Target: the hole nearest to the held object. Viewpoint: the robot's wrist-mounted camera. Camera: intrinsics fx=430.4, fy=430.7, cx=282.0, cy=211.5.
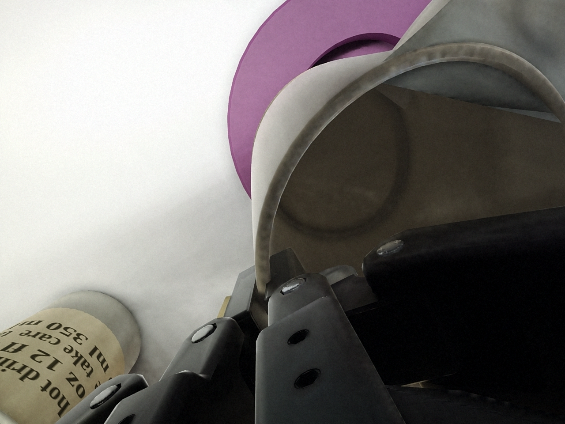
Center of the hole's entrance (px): [368, 124]
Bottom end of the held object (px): [337, 157]
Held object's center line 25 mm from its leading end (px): [351, 170]
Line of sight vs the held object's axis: 18°
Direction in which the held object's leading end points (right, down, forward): [-0.11, -0.32, 0.94]
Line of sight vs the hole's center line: 9°
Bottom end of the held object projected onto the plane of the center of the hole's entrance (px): [332, 153]

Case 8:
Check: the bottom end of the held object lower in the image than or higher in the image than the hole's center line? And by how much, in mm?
Lower, 14.5 mm

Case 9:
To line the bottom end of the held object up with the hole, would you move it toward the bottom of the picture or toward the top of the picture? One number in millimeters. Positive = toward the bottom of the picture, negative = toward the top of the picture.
-14.5

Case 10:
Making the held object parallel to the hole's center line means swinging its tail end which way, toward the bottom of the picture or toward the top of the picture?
Up

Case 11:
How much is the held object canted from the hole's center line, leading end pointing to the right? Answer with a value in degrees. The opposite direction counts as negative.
-8

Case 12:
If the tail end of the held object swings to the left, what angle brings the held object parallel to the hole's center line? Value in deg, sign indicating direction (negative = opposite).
8
